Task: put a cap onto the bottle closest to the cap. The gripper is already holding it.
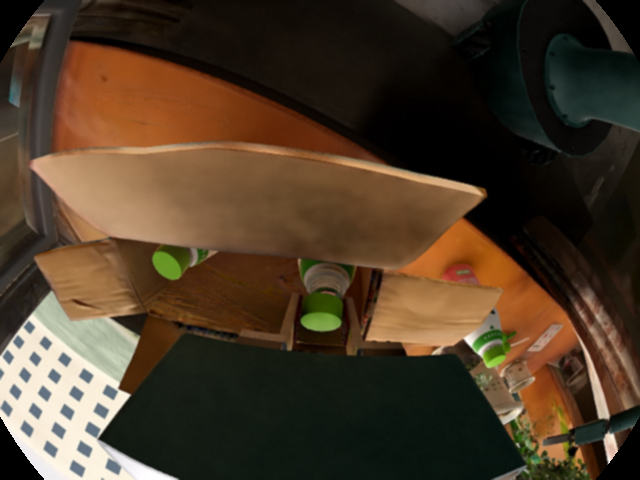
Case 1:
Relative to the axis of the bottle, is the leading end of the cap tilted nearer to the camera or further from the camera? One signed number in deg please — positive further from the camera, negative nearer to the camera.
-11.5
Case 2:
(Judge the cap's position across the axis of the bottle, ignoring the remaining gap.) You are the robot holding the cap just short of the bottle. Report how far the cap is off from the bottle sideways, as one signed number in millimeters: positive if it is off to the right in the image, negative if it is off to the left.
-2.7 mm
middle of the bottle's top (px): [325, 299]
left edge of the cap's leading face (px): [301, 302]
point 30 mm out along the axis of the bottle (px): [324, 329]
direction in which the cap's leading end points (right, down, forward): [0.05, -0.68, 0.73]
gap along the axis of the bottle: 5.5 mm
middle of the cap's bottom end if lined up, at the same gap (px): [325, 304]
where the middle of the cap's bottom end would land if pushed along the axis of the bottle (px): [322, 299]
